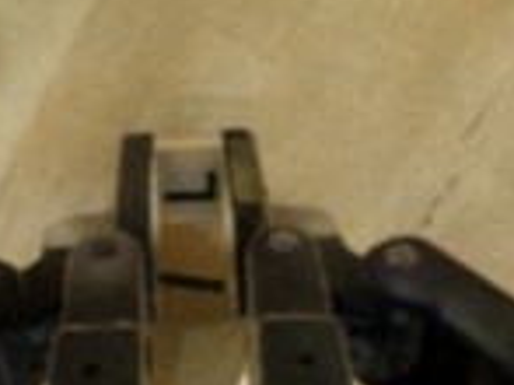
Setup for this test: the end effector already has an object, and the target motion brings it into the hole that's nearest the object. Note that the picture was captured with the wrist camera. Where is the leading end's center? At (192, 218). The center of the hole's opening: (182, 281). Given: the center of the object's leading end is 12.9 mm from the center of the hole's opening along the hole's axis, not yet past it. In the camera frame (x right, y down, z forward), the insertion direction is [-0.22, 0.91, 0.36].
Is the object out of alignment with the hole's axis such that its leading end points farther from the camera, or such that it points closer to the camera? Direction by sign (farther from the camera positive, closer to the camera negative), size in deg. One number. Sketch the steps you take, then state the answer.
Leading end at (192, 218)
10 mm back along its center line: (191, 179)
If it were straight, that would be at (201, 178)
The difference has a component of 2.2 px closer to the camera
At about 1.59 px/mm, that's 2.2 / 1.59 = 1.4 mm
Its back end leans asin(1.4 / 10) = 8° that way, so its leading end points farther from the camera
Answer: 8
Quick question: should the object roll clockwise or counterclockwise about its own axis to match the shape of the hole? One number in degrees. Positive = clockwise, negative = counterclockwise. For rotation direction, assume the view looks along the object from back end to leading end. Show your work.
Across its leading end, its midline runs from (150, 220) to (234, 217)
Matched to the hole, that would run from (150, 220) to (234, 216)
So it's rolled about 2° clockwise
Answer: -2
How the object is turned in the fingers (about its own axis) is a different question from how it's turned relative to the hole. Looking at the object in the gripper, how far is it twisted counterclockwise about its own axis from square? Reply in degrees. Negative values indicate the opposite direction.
-1
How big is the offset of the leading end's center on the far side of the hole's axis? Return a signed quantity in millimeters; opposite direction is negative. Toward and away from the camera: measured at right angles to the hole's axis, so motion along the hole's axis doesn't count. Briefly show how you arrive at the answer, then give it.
Leading end at (192, 218), hole at (182, 281)
Gap along the axis ≈ 12.9 mm
Pushed straight in, it lands at (181, 268)
Its miss has a component of 11.9 px farther from the camera
Scale that way ≈ 2.05 px/mm
Offset = 11.9 / 2.05 = 5.8 mm
Answer: 5.8
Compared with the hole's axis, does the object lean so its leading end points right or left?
right
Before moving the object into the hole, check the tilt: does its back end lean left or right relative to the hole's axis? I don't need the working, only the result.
left
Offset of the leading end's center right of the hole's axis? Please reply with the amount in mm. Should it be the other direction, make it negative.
-0.9
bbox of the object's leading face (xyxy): [150, 212, 234, 225]
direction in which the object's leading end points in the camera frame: [0.00, 0.87, 0.49]
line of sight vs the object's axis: 59°
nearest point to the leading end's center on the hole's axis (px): (194, 230)
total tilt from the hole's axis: 15°
